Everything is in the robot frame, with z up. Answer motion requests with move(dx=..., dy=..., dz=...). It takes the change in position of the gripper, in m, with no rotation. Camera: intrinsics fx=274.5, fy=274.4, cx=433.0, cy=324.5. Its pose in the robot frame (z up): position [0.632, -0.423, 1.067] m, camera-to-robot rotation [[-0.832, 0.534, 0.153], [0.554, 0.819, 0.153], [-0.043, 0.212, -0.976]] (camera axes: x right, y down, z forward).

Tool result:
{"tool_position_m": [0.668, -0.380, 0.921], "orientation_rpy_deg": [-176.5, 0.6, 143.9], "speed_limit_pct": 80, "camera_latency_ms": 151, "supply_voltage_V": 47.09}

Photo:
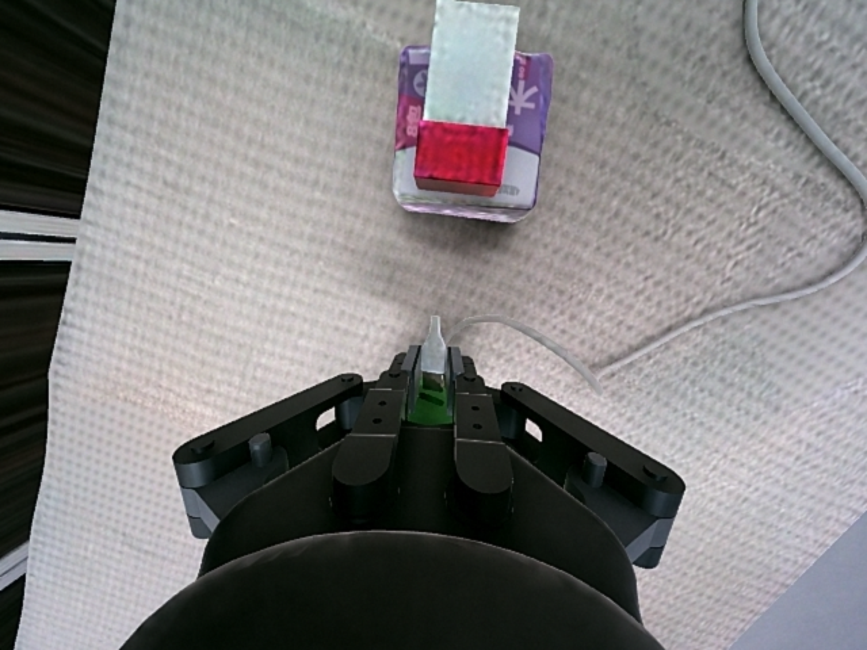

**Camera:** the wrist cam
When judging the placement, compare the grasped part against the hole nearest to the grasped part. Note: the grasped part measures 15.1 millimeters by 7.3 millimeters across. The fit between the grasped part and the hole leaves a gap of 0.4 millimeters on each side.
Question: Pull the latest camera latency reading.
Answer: 151 ms
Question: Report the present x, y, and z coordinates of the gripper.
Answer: [0.668, -0.380, 0.921]
